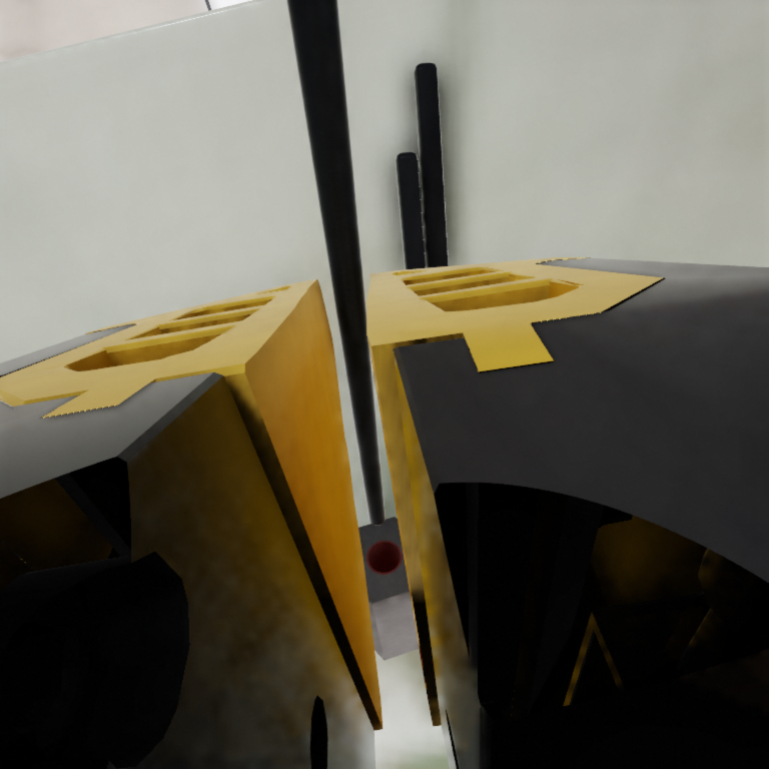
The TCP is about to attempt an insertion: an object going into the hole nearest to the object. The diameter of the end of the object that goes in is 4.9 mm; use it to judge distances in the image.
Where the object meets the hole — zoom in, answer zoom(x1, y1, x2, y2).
zoom(310, 430, 470, 590)
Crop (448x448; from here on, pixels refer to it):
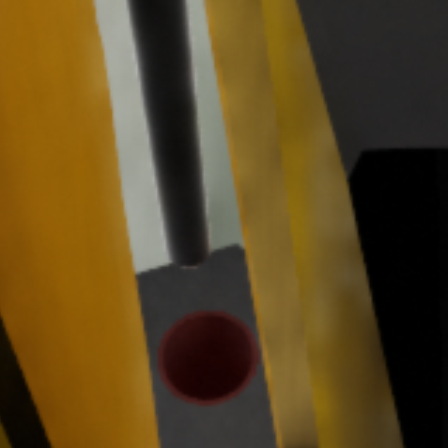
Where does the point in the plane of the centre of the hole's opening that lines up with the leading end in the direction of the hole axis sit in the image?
[197, 310]
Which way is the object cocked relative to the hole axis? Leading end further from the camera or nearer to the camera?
nearer
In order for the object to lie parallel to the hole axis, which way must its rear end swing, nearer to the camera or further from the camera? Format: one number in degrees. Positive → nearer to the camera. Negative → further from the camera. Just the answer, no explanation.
5
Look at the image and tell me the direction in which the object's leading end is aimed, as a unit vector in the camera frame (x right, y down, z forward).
[0.07, 0.79, 0.61]
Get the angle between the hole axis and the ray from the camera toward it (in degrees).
28 degrees
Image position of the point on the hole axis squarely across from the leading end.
[199, 303]
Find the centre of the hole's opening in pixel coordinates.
[207, 356]
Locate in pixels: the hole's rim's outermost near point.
[214, 399]
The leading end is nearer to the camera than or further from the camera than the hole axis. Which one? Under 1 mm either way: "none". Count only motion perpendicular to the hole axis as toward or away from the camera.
further
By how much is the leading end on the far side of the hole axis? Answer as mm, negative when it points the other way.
5.1
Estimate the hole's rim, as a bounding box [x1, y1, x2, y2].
[162, 314, 253, 400]
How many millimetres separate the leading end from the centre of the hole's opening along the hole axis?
10.2 mm
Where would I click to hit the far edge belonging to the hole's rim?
[201, 315]
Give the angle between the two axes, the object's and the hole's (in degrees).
5 degrees
